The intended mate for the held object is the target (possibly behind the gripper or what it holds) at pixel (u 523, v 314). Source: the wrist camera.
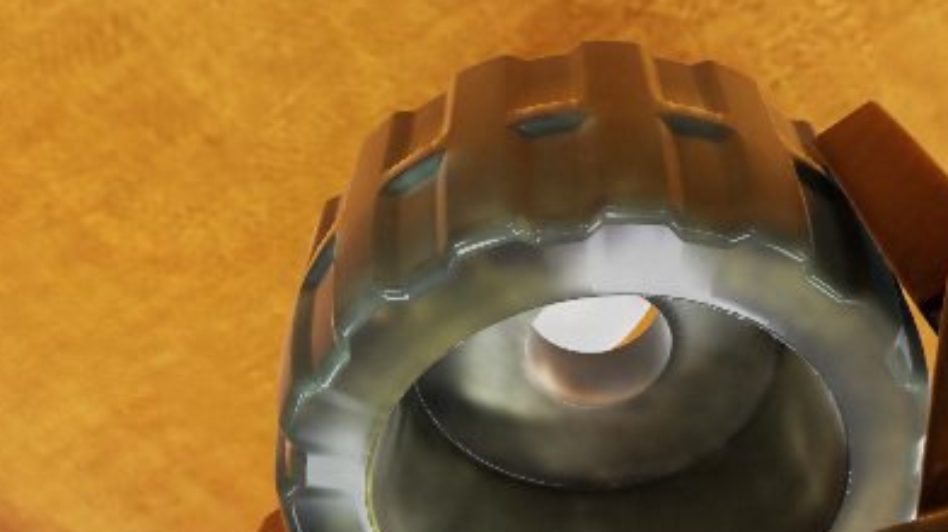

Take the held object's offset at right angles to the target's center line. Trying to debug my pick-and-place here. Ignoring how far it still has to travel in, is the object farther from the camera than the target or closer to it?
Closer
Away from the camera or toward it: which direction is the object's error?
Toward the camera.
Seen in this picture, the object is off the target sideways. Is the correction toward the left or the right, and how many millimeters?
Toward the left, 7.7 mm
